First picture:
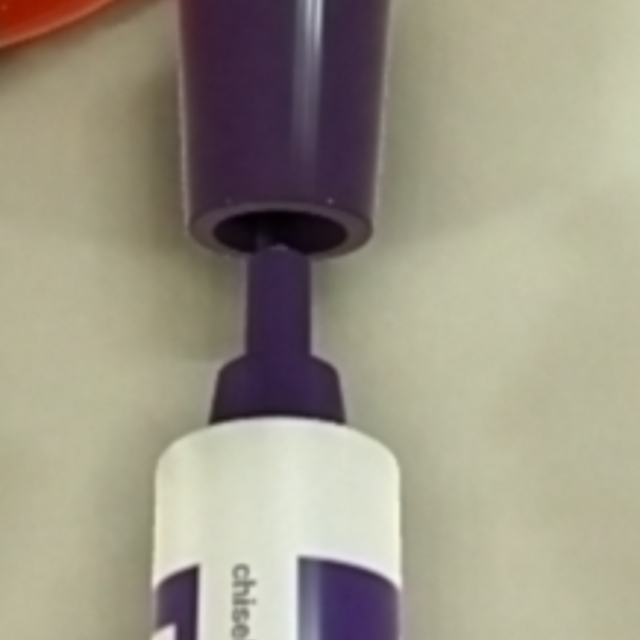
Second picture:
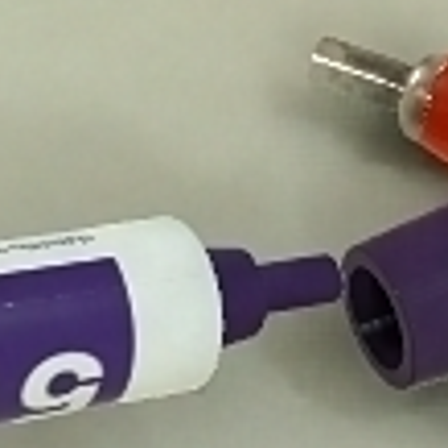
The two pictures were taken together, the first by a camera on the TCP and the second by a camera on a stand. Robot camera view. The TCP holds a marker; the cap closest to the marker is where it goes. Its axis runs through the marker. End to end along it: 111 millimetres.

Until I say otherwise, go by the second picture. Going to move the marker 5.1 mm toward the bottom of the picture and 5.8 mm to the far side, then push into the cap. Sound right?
No. Swing the marker's tail end 8° toward the bottom of the picture and 11° to the far side, pivoting on its leading end. Then make that move, and guide it straight in.
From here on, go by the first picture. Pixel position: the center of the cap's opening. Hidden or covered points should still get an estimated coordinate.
(280, 234)
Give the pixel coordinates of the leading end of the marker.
(279, 244)
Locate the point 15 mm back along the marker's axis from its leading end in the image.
(277, 417)
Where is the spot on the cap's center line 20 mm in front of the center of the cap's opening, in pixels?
(275, 467)
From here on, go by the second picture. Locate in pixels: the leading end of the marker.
(344, 275)
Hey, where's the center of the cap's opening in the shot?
(375, 318)
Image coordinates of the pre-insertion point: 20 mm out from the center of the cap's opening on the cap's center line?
(202, 381)
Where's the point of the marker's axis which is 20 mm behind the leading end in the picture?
(172, 303)
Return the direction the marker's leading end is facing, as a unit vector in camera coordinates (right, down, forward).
[0.91, -0.09, 0.41]
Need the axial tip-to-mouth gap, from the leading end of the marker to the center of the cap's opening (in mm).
3.8 mm
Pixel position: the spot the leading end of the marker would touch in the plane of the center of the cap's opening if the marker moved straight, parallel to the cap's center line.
(378, 263)
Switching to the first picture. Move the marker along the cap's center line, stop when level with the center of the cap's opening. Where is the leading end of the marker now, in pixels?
(279, 199)
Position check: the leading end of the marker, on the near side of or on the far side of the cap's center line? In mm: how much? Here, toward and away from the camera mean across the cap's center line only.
Near side, 7.7 mm
